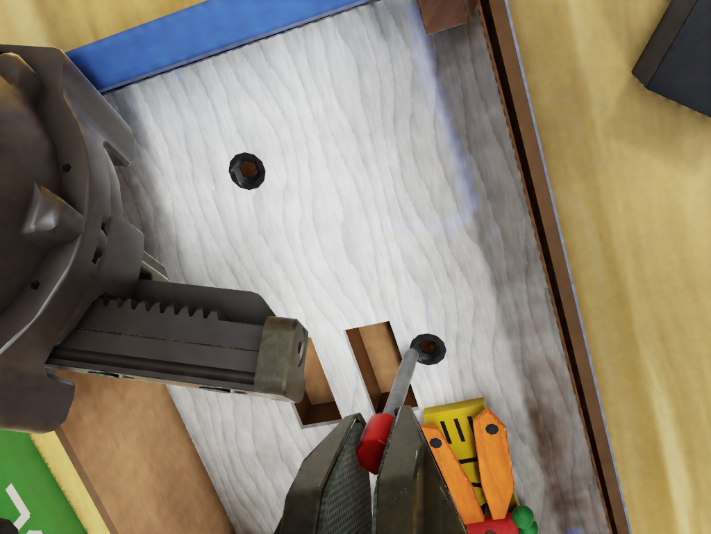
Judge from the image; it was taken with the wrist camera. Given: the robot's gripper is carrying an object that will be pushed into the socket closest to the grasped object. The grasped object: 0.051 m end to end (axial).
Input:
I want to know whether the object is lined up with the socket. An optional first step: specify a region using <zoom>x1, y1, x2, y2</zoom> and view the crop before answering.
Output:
<zoom>350, 290, 470, 410</zoom>
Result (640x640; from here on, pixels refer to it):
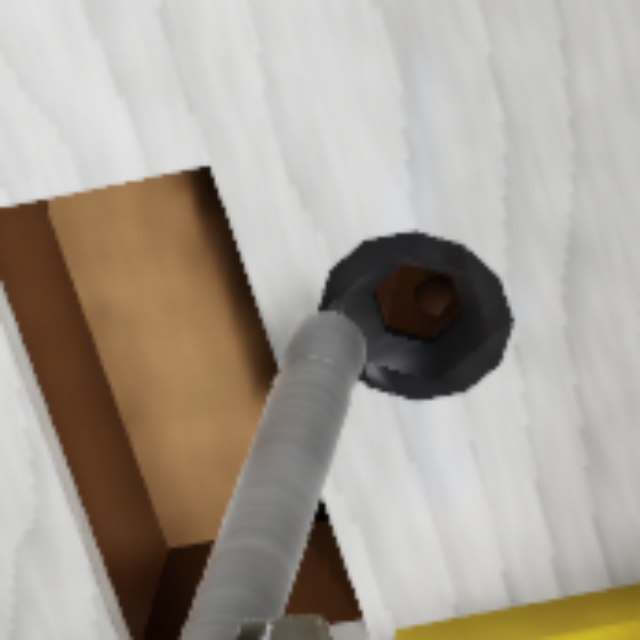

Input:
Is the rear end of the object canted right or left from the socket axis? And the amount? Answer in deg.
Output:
3° left

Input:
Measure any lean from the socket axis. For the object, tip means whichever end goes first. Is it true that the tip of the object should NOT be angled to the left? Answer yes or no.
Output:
no

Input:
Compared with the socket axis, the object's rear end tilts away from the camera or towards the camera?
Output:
Towards

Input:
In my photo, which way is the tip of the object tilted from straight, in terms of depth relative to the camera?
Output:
Away from the camera

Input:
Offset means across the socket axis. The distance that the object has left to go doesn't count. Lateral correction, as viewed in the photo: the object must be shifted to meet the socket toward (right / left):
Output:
Right

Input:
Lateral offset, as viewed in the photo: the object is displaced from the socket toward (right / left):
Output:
Left
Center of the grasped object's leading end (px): (335, 324)
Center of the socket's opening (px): (414, 316)
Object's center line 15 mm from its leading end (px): (288, 462)
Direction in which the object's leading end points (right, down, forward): [0.23, -0.34, 0.91]
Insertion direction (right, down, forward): [0.19, -0.40, 0.90]
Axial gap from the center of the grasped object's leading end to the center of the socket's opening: 3 mm
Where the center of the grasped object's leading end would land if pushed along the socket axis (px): (341, 299)
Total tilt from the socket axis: 4°
